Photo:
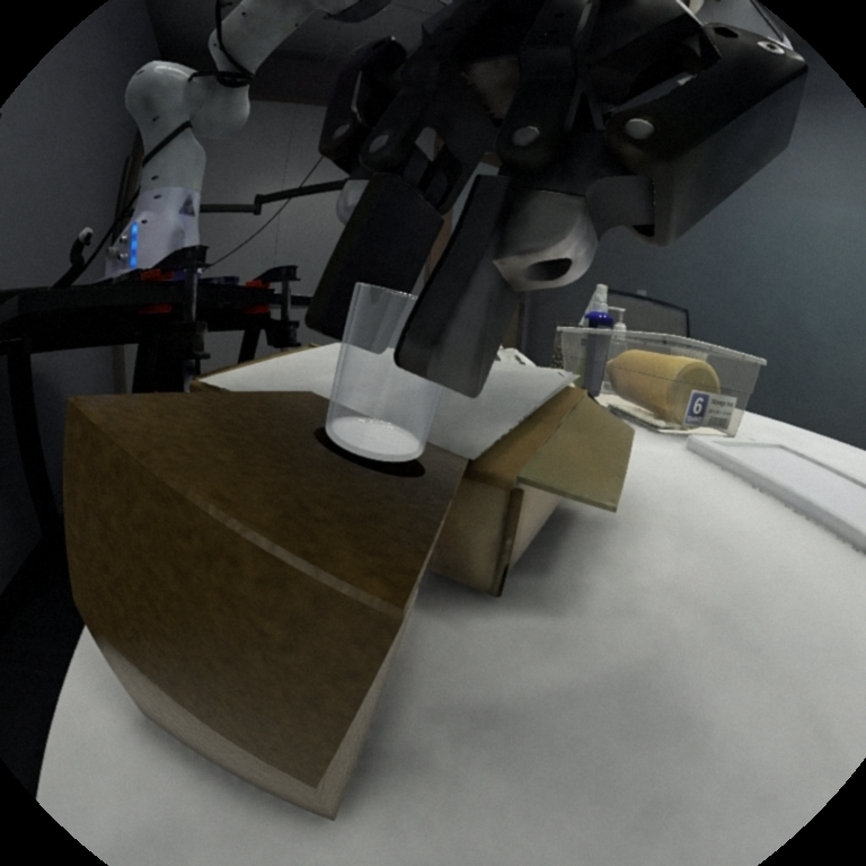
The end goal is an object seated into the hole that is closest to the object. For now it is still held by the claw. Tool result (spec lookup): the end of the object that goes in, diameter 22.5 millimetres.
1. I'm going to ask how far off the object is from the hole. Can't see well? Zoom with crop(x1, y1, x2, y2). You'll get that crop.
crop(220, 210, 510, 500)
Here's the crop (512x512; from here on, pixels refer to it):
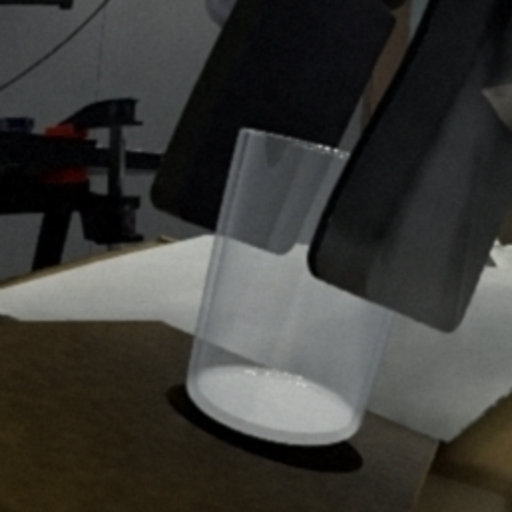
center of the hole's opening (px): (265, 425)
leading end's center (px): (273, 406)
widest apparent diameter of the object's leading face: 179 px
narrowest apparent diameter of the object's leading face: 66 px
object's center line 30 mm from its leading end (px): (337, 163)
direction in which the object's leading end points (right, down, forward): [-0.28, 0.91, 0.31]
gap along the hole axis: 2.5 mm
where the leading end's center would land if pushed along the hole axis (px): (266, 424)
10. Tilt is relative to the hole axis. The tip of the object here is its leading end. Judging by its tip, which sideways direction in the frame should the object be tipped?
Left
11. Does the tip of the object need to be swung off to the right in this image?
No.
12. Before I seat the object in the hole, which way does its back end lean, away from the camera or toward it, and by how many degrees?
Toward the camera, by 8 degrees.
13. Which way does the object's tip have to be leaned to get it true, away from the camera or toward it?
Toward
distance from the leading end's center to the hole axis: 0.3 mm
